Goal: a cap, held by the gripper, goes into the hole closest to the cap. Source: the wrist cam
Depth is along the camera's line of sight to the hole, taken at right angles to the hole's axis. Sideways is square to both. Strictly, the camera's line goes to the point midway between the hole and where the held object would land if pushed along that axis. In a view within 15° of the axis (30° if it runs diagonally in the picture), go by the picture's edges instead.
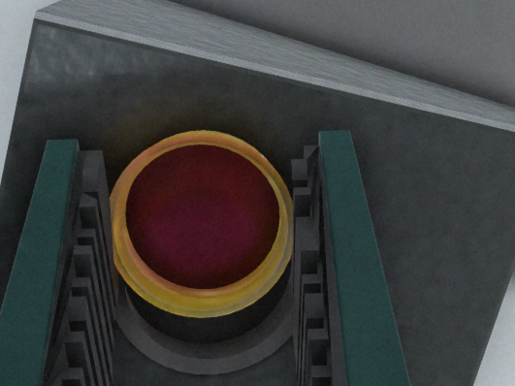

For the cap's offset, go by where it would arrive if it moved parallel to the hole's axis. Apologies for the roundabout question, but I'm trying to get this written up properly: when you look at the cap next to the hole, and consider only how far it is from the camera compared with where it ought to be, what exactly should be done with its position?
Move it farther from the camera

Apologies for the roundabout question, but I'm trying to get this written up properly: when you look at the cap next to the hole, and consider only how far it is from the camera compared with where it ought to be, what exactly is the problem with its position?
It's too close to the camera
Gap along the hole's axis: 4.0 mm
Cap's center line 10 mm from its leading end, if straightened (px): [212, 231]
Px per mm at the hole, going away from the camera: 5.9
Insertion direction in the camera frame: [-0.13, -0.30, 0.95]

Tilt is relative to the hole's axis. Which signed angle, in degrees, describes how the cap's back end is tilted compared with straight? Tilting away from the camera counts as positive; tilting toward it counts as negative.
-6°

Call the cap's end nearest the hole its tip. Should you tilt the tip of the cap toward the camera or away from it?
toward
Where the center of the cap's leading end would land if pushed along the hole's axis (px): [199, 203]
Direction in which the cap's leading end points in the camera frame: [0.04, -0.25, 0.97]
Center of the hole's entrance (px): [213, 278]
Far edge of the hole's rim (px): [244, 351]
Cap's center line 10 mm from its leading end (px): [200, 228]

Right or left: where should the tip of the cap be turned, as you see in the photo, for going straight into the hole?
left
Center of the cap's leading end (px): [203, 211]
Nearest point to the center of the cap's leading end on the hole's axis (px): [216, 287]
